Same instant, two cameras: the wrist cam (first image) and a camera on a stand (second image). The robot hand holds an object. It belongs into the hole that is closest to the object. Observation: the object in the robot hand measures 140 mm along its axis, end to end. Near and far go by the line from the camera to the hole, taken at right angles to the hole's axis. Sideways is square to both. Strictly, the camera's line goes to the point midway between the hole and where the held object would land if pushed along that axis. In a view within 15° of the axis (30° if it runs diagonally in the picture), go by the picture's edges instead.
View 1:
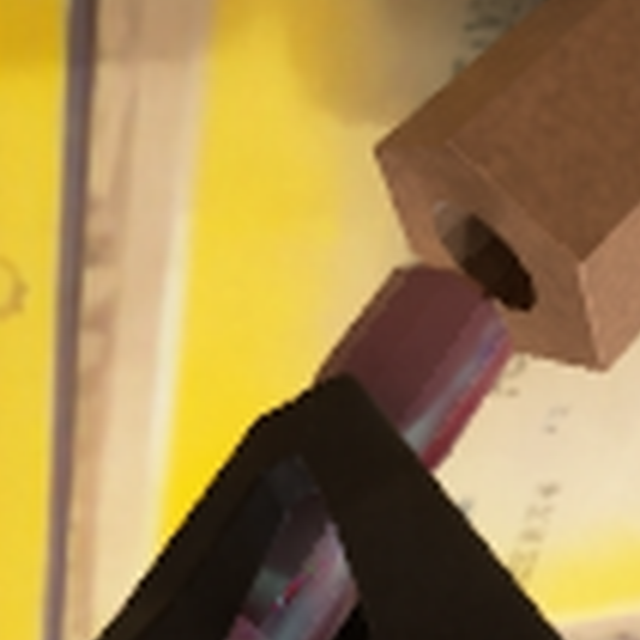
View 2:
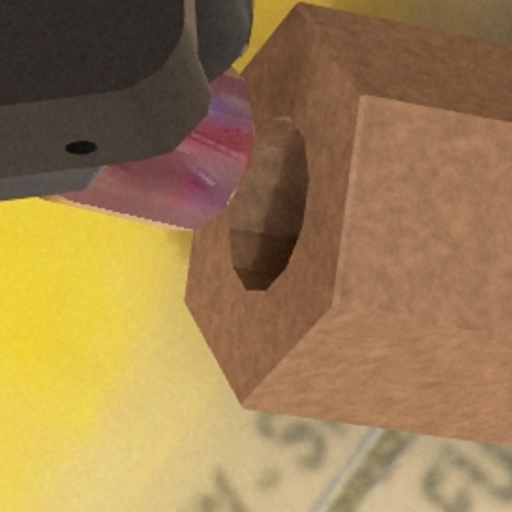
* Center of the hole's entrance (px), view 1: [482, 257]
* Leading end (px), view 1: [463, 297]
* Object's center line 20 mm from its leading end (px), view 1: [387, 406]
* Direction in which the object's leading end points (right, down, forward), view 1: [0.54, -0.61, 0.57]
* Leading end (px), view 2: [223, 151]
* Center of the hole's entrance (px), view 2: [267, 203]
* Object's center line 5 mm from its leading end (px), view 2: [189, 142]
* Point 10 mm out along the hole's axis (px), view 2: [192, 190]
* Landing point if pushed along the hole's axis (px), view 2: [295, 164]
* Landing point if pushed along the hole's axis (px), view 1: [506, 254]
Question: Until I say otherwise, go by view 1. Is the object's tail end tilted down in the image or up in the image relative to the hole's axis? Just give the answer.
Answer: Down
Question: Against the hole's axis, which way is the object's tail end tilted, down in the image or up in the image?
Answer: Down
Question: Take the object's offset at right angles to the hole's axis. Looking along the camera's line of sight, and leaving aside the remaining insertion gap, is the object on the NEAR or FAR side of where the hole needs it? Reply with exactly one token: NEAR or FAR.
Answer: NEAR
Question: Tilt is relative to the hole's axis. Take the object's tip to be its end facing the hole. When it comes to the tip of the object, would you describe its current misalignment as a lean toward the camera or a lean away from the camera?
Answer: Away
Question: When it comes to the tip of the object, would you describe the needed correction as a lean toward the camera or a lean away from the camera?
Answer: Toward
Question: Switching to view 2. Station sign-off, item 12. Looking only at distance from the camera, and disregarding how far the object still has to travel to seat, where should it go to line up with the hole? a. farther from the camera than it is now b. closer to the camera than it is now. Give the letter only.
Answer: a
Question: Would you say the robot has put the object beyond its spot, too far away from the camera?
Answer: No
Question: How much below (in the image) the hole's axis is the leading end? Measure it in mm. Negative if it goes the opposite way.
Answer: -5
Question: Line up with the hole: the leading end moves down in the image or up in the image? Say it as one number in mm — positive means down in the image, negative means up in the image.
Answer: 5
